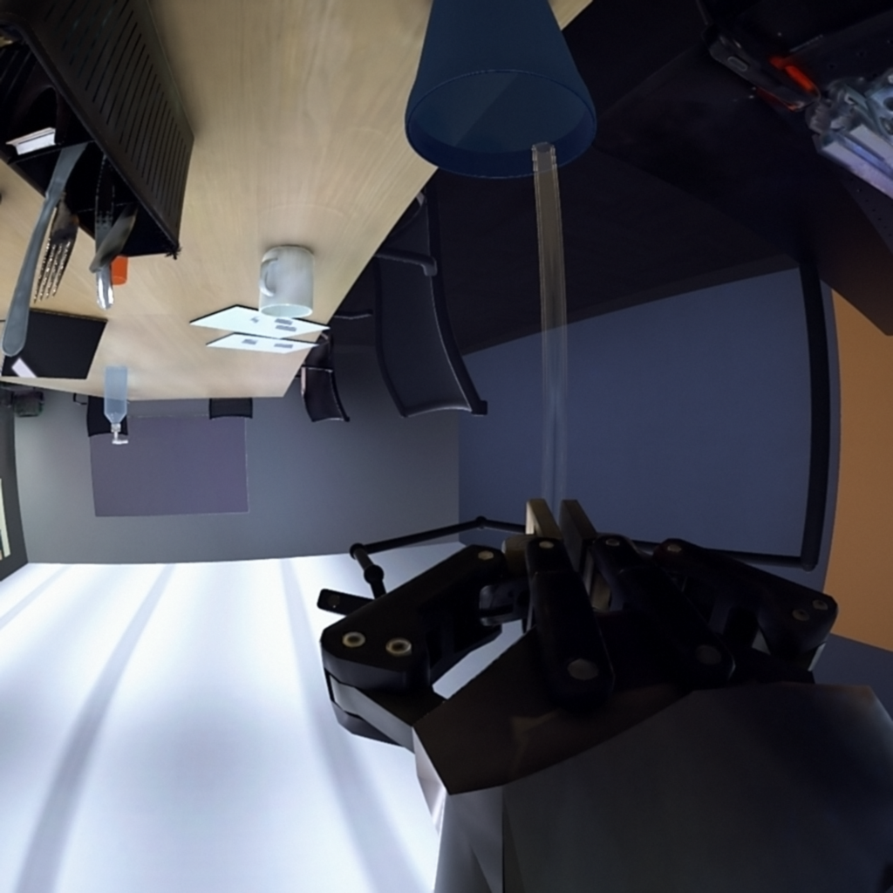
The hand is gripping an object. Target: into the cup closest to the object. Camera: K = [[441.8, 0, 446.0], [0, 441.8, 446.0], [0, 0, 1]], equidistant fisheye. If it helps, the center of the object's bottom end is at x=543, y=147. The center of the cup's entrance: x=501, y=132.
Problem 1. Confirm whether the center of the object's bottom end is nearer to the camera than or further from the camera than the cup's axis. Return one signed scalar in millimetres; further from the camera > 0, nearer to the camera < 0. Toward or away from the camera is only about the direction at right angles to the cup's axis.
-1.2
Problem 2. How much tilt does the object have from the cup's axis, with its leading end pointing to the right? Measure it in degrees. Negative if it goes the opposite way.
+1
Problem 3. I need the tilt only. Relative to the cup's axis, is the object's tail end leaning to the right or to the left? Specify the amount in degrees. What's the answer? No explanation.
1° left
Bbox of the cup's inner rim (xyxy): [409, 72, 592, 177]
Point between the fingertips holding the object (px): x=551, y=521
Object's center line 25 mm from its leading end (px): x=547, y=195
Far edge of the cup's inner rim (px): x=508, y=177
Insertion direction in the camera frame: [-0.01, -1.00, -0.06]
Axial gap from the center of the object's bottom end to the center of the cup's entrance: 10.8 mm
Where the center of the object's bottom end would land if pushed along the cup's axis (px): x=541, y=129
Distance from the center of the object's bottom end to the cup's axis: 17.8 mm
